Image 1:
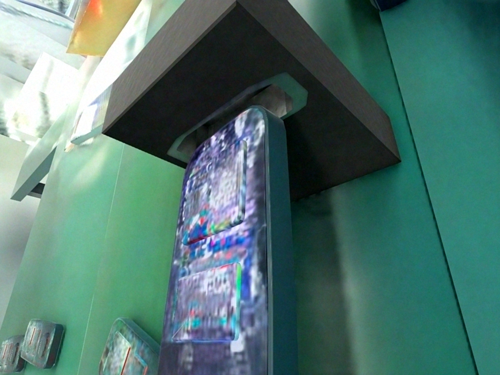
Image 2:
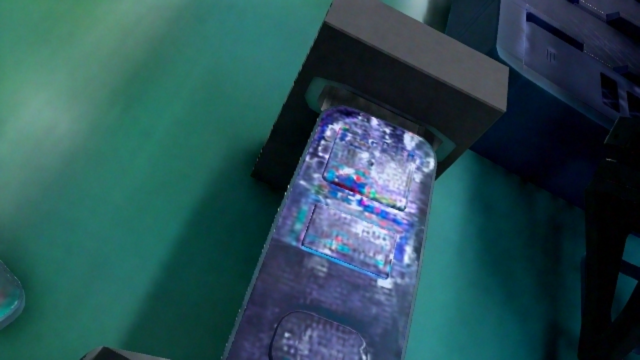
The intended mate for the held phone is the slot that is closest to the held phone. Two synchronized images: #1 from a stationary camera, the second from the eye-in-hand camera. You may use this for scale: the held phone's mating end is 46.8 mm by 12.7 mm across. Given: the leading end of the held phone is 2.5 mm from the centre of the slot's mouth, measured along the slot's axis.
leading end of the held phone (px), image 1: (230,132)
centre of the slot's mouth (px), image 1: (229,128)
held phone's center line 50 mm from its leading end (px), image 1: (222,278)
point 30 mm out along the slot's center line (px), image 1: (229,205)
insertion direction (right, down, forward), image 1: [-0.02, -0.89, 0.45]
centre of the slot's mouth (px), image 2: (379,122)
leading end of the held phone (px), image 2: (380,127)
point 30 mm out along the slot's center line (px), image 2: (363,181)
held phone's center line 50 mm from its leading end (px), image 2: (350,230)
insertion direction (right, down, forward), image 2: [0.25, -0.75, 0.61]
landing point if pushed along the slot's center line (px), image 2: (381,122)
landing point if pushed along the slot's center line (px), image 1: (230,126)

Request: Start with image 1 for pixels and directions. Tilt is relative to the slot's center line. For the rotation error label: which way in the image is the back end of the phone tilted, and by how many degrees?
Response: Left, 2°

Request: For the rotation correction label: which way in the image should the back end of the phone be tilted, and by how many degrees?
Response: Right, 2°

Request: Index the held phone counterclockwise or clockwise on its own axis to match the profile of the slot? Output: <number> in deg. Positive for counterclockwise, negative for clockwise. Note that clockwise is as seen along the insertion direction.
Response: -6

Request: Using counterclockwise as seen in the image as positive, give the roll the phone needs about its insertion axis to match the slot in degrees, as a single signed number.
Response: -6

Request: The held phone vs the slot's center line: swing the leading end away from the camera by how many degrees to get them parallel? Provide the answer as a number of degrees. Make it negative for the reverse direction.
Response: 0

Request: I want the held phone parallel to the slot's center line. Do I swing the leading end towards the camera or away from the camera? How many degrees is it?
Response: 0 degrees
